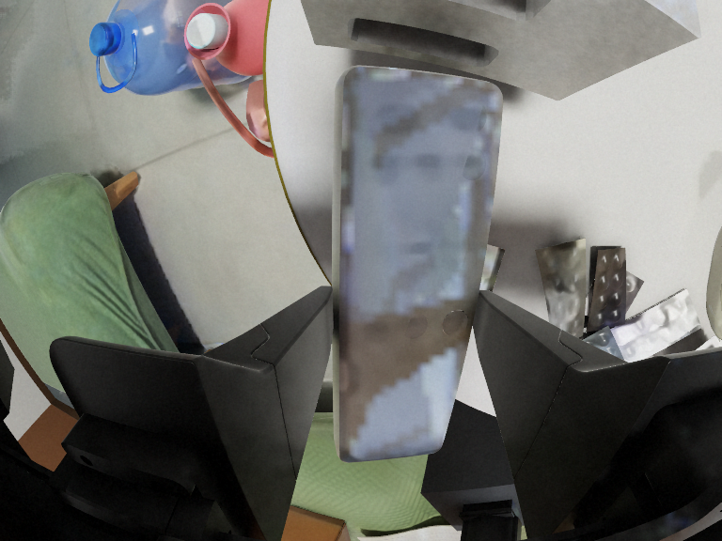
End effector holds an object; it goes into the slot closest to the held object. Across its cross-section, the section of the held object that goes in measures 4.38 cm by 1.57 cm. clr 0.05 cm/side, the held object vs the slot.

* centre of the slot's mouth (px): (422, 41)
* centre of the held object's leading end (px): (421, 73)
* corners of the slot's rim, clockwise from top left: (345, 16), (503, 49), (485, 69), (348, 40)
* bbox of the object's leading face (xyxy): [340, 62, 502, 85]
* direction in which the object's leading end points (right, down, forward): [0.04, -0.92, -0.39]
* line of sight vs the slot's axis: 63°
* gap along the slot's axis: 14.9 mm
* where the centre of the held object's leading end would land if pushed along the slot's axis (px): (429, 26)

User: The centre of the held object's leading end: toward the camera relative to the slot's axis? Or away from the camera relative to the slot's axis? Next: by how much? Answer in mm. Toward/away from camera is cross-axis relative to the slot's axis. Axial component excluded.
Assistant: toward, 10.3 mm

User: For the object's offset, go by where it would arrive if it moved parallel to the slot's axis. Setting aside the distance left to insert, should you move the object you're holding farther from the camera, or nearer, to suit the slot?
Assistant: Farther

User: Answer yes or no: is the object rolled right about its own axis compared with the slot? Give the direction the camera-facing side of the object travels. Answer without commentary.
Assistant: yes

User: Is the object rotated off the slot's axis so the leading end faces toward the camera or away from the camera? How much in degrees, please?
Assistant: toward, 13°

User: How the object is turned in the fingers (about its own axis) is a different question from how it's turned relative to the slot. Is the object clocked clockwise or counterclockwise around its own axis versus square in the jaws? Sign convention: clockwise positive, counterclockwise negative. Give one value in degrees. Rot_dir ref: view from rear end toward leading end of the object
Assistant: 11
